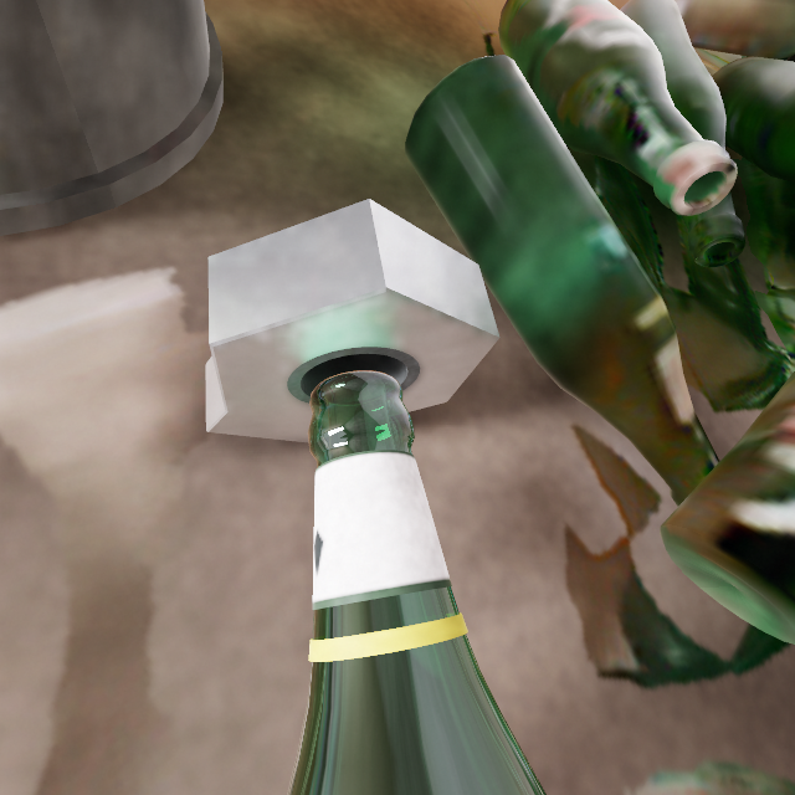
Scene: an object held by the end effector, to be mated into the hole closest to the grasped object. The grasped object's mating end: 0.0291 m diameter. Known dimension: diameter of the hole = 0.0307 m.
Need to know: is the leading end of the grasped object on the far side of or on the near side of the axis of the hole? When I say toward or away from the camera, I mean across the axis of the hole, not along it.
far side
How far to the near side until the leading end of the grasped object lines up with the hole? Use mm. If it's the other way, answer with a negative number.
3
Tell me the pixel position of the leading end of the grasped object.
[355, 390]
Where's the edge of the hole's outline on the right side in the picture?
[407, 373]
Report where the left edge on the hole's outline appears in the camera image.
[300, 388]
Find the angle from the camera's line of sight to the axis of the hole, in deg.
65 degrees
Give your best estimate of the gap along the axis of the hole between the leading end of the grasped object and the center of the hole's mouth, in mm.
2 mm
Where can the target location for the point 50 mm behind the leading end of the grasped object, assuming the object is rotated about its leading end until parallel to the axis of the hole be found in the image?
[382, 571]
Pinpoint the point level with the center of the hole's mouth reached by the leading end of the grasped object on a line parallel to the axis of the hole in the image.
[354, 384]
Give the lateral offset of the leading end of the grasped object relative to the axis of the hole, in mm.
3 mm
